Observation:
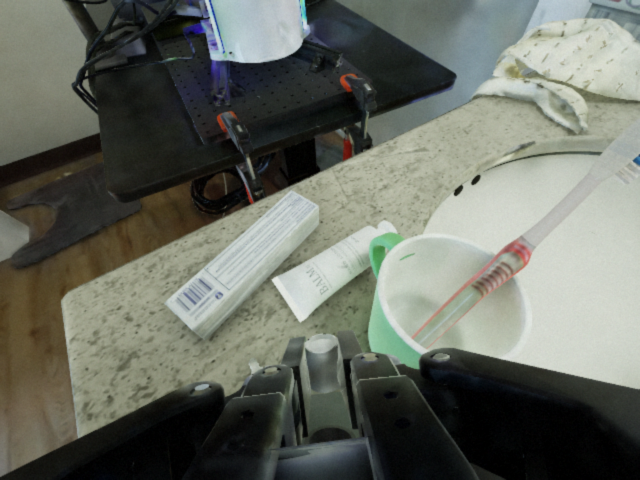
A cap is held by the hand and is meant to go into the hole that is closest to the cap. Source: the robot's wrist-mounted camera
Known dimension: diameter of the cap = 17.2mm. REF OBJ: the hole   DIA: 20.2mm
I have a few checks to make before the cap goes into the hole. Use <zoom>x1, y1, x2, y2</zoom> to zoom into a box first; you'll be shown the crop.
<zoom>230, 250, 460, 480</zoom>
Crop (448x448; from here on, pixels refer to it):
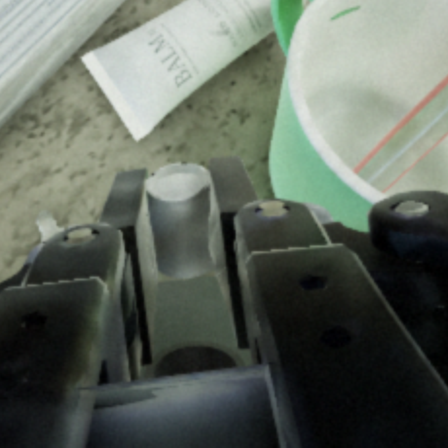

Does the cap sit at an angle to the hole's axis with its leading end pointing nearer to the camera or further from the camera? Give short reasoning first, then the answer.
If it were straight, the cap would be seen about 67° from end-on
It's seen about 52° from end-on
Its rear end leans 67 - 52 = 15° nearer to the camera, so its leading end points further from the camera
Final answer: further

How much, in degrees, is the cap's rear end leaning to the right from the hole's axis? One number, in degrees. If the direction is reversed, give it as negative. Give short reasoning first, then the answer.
Leading end at [189, 252]
10 mm back along its center line: [183, 211]
If it were straight, that would be at [186, 205]
The difference has a component of 3.5 px to the left
At about 4.6 px/mm, that's 3.5 / 4.6 = 0.8 mm
Its rear end leans asin(0.8 / 10) = 5° that way, so its leading end points to the right
Final answer: -5

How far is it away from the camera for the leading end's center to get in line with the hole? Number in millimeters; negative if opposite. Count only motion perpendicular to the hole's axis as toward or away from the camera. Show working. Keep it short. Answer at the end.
Leading end at [189, 252], hole at [195, 370]
Gap along the axis ≈ 33.2 mm
Pushed straight in, it lands at [199, 408]
Its miss has a component of 37.9 px nearer to the camera
Scale that way ≈ 2.94 px/mm
Offset = 37.9 / 2.94 = 12.9 mm
Final answer: 12.9
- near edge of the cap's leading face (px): [192, 280]
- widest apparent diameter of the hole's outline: 85 px
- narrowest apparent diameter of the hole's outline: 54 px
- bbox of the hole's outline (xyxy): [153, 345, 238, 400]
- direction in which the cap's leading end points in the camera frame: [0.14, 0.97, 0.22]
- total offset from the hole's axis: 12.9 mm
